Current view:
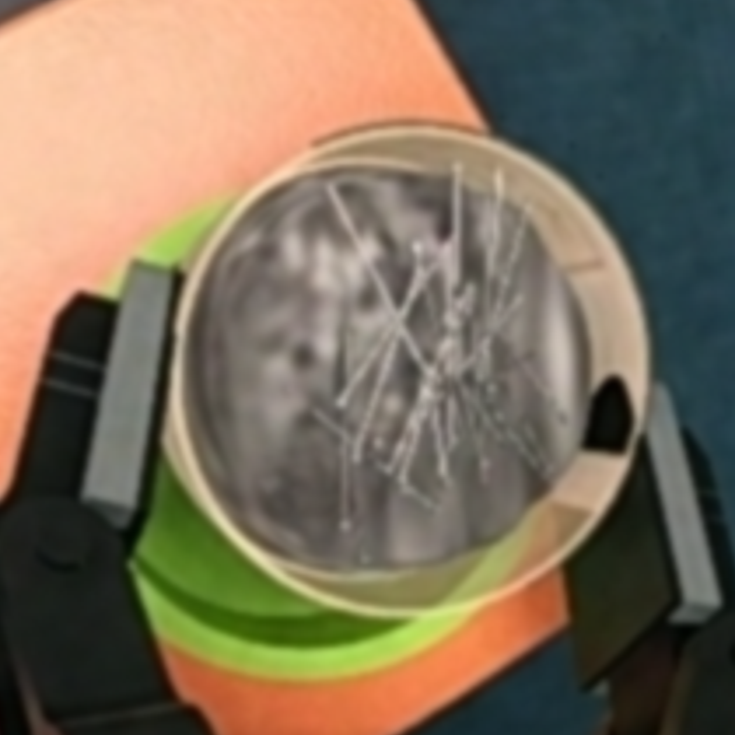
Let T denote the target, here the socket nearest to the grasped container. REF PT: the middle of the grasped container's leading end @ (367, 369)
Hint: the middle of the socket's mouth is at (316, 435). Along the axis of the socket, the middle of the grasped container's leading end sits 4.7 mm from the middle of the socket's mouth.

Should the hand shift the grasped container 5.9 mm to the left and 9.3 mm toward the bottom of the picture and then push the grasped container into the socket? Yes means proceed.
Yes. It's already straight, so go ahead.
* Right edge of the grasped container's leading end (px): (564, 362)
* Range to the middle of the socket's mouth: 16.7 cm
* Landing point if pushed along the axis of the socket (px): (359, 368)
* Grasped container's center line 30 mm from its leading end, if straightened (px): (432, 377)
